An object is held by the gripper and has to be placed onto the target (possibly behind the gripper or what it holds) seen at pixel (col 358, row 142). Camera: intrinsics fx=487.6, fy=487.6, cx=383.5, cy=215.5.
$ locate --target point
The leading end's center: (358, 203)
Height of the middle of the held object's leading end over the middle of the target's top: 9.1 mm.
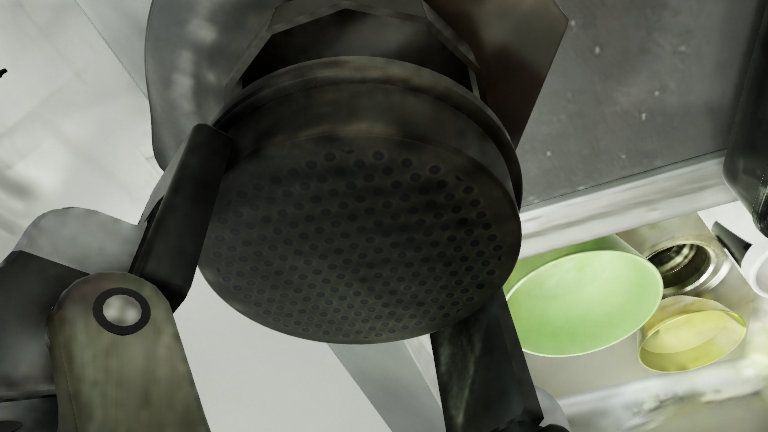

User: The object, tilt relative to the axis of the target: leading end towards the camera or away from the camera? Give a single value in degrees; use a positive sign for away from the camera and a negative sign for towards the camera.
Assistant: -5.7
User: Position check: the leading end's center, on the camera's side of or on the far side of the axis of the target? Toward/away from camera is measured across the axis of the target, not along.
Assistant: Far side
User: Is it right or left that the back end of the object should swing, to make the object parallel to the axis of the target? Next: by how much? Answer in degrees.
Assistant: Right, 0.1 degrees
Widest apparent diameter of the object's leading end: 325 px
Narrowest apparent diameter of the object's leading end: 242 px
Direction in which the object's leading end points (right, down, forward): [-0.04, -0.71, 0.70]
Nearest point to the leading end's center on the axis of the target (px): (358, 164)
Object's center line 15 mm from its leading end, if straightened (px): (358, 247)
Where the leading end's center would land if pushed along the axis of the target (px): (358, 180)
